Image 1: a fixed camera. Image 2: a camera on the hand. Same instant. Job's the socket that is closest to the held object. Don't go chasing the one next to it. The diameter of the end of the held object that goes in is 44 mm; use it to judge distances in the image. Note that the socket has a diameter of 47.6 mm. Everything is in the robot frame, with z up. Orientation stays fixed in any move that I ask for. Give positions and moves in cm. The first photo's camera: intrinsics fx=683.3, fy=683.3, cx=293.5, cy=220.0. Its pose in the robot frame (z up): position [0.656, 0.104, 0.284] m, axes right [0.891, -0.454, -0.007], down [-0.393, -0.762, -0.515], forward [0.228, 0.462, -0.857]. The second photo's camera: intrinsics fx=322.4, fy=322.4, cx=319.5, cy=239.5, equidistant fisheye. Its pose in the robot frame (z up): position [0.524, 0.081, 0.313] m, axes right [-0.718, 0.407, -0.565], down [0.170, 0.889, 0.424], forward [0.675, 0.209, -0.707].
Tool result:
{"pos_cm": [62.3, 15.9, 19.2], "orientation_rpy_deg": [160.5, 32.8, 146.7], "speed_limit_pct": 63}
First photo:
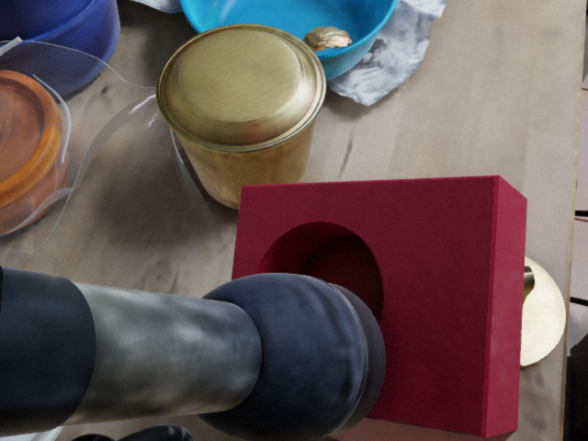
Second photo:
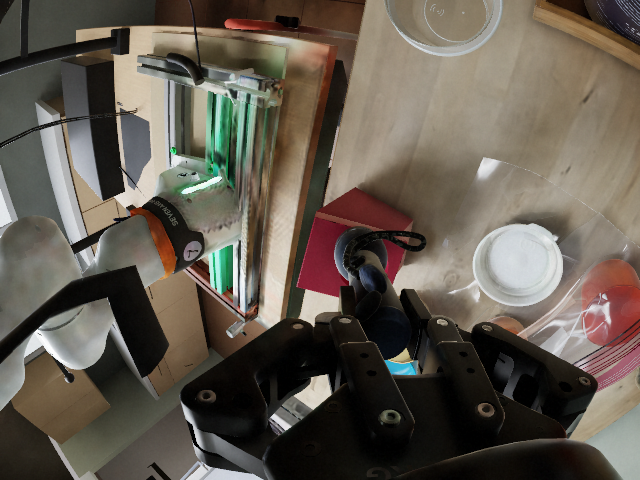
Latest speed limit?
63%
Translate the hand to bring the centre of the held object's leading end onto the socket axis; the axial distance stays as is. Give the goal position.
[62.5, 17.9, 19.4]
